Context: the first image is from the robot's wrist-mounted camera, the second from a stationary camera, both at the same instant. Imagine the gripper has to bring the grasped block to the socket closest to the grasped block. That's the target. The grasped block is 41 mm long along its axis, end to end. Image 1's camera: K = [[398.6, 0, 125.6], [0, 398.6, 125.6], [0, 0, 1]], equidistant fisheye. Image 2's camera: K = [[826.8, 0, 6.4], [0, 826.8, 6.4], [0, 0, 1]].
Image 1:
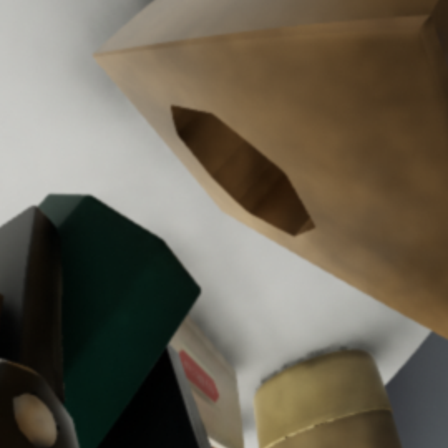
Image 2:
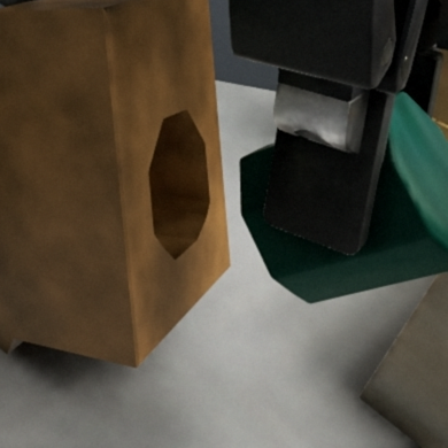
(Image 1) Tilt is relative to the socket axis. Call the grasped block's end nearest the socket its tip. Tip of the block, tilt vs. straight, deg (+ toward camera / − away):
-23°
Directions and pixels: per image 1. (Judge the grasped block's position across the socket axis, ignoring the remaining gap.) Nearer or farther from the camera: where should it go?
nearer
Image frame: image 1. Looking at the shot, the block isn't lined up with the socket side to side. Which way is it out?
Left
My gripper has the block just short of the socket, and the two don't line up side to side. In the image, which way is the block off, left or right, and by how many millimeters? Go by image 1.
Left, 6.4 mm
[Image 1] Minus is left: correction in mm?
6.4 mm
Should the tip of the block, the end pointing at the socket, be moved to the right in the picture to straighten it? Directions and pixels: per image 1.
Yes
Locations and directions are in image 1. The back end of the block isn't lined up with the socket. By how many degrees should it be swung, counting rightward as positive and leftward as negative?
-9°
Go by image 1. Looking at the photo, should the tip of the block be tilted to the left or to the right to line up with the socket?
To the right.
